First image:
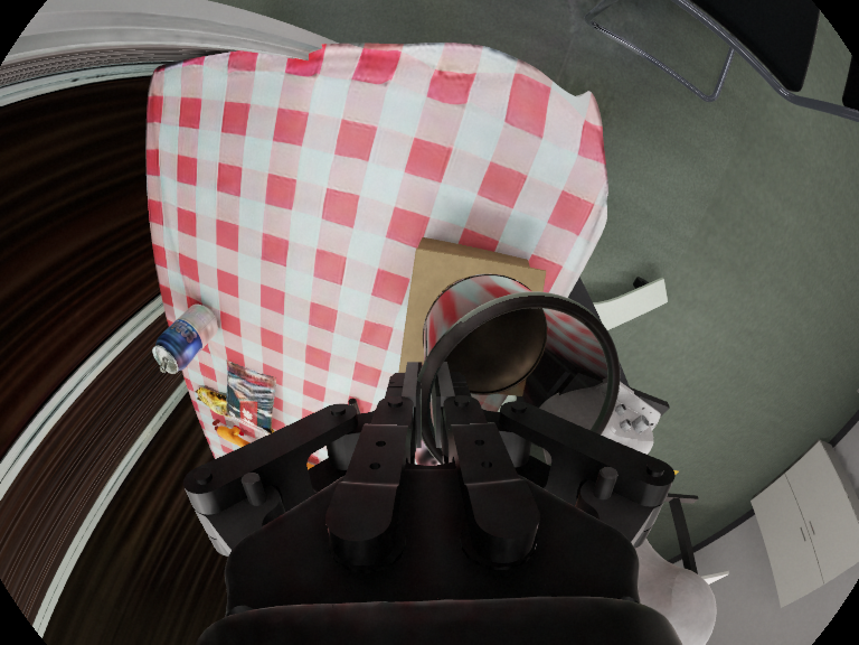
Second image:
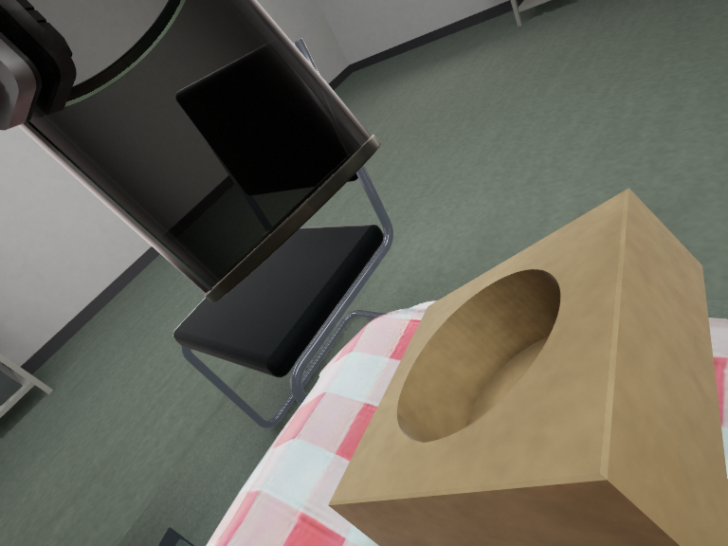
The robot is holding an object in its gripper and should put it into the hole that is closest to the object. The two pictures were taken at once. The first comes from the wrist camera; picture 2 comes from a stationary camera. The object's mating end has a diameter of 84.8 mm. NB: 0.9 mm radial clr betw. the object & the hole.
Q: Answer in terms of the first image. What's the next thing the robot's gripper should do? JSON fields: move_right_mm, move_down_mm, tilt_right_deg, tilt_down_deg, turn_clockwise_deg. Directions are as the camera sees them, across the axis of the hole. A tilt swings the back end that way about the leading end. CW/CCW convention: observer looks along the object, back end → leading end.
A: {"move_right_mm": 7.9, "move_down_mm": 4.7, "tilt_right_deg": 1, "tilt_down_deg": -7, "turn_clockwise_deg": 0}
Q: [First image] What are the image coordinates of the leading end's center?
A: (486,335)
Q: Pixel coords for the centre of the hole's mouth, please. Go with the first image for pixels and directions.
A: (475,323)
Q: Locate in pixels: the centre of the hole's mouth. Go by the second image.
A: (469,348)
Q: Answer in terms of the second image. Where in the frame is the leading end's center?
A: (296,222)
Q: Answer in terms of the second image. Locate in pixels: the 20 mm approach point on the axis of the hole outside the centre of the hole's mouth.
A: (434,316)
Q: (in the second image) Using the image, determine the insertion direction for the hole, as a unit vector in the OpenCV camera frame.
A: [0.74, 0.66, 0.14]
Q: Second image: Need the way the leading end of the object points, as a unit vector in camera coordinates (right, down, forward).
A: [0.67, 0.71, 0.22]
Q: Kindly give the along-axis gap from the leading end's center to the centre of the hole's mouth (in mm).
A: 85.2 mm
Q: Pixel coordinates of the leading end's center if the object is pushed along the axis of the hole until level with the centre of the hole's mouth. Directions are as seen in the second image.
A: (457,366)
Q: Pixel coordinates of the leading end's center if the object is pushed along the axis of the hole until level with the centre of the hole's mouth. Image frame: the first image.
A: (467,318)
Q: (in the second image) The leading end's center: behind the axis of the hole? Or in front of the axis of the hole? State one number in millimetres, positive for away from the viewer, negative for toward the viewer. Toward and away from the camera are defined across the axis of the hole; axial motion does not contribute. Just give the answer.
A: -3.2
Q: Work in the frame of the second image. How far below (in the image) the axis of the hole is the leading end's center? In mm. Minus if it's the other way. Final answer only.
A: +8.6
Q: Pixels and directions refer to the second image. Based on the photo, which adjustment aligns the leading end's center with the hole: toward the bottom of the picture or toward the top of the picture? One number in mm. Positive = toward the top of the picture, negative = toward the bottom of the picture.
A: +8.6
